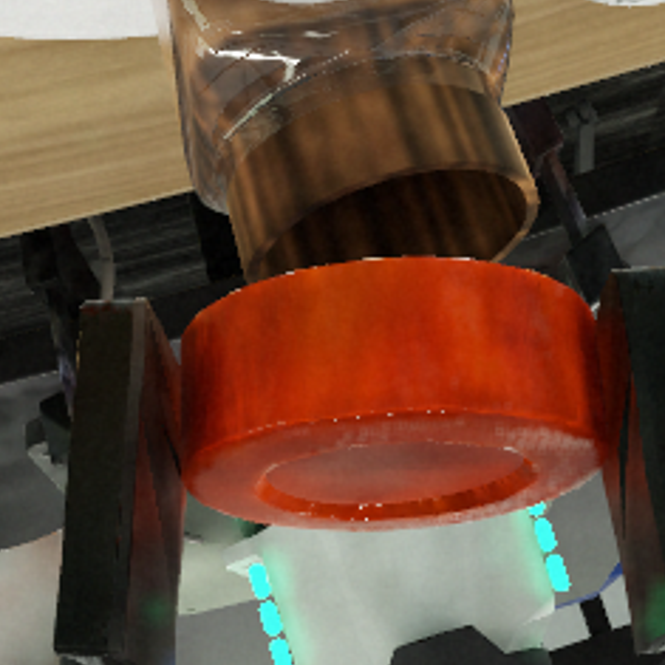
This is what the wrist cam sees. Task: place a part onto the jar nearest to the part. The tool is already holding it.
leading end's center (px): (388, 347)
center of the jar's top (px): (395, 248)
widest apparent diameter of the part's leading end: 415 px
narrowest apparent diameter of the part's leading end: 157 px
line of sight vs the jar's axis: 64°
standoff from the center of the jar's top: 16.6 mm
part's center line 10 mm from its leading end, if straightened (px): (415, 432)
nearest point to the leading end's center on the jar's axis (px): (436, 370)
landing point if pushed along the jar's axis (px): (346, 216)

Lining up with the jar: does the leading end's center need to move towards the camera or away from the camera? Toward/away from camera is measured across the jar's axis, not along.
away

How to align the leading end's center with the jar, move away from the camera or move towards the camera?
away

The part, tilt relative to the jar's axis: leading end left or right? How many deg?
13° right

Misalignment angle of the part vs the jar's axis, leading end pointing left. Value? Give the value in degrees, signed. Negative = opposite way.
-13

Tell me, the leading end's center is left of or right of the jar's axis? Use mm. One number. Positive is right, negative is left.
-4.3
